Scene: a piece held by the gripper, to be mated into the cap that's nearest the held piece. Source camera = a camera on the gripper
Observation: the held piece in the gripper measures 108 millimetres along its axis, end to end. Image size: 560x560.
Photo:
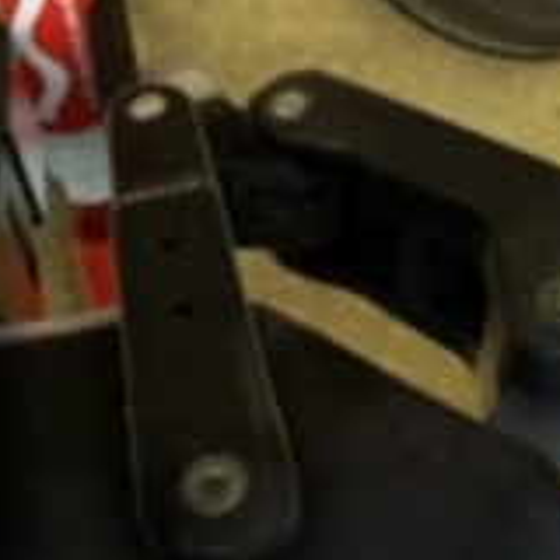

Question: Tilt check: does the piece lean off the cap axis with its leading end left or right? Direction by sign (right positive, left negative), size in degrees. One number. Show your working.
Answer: Leading end at (108, 224)
30 mm back along its center line: (72, 96)
If it were straight, that would be at (72, 91)
The difference has a component of 1.9 px left
At about 5.4 px/mm, that's 1.9 / 5.4 = 0.4 mm
Its tail end leans asin(0.4 / 30) = 1° that way, so its leading end points right
Answer: 1
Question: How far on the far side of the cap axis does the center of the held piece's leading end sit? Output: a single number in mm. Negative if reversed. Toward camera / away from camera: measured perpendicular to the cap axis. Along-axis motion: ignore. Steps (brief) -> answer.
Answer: Leading end at (108, 224), cap at (110, 221)
Gap along the axis ≈ 0.5 mm
Pushed straight in, it lands at (109, 226)
Its miss has a component of 4.0 px toward the camera
Scale that way ≈ 2.54 px/mm
Offset = 4.0 / 2.54 = 1.6 mm
Answer: -1.6
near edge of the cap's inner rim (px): (115, 238)
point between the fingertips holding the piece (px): (59, 41)
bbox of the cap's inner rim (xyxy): [78, 204, 142, 240]
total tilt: 4°
